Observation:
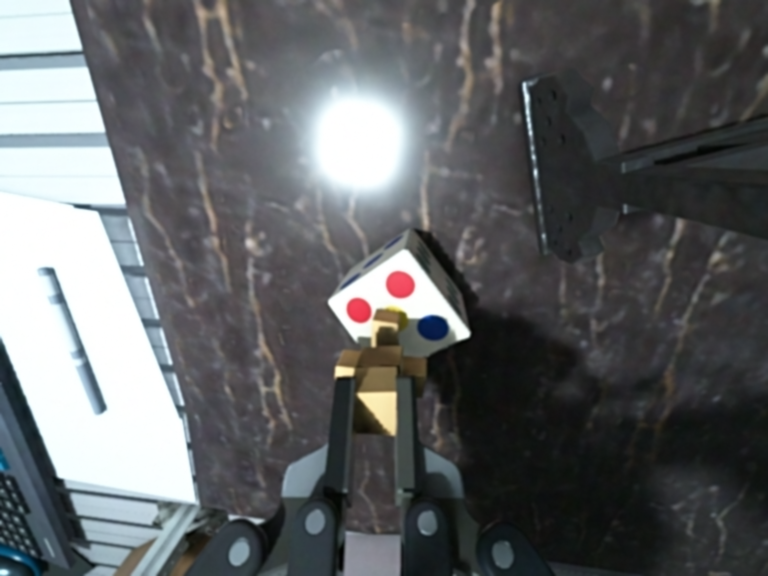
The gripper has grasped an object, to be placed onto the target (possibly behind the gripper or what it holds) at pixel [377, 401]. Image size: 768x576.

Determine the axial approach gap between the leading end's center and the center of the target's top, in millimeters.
2.4 mm
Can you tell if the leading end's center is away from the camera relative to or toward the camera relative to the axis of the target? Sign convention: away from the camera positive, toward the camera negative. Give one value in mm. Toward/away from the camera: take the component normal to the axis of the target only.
-8.5
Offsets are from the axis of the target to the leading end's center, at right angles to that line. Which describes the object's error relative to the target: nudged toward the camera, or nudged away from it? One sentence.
It's nudged toward the camera.
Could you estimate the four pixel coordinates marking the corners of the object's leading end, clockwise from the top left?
[351, 367], [397, 365], [398, 406], [355, 407]
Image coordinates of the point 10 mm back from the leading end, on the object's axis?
[374, 405]
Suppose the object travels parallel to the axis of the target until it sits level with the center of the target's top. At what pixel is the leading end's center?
[376, 383]
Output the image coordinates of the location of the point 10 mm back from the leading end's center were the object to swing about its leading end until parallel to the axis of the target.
[371, 404]
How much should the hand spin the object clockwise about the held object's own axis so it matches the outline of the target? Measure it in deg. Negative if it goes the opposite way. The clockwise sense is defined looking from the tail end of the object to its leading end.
2
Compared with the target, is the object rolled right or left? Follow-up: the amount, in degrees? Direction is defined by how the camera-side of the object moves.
left, 2°
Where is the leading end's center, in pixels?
[375, 387]
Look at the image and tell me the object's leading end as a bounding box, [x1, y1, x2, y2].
[351, 365, 398, 407]
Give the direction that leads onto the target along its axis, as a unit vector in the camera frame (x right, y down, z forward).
[0.13, -0.36, 0.92]
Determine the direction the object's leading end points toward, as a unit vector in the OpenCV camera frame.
[0.01, -0.41, 0.91]
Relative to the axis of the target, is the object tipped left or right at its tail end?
right
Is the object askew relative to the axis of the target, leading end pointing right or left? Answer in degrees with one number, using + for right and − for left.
-7
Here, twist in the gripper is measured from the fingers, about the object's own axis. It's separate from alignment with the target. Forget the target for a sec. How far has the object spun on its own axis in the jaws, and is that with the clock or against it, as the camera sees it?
3 degrees against the clock
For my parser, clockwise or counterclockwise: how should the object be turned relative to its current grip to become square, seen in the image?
clockwise
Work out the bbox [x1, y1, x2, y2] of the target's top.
[355, 365, 400, 435]
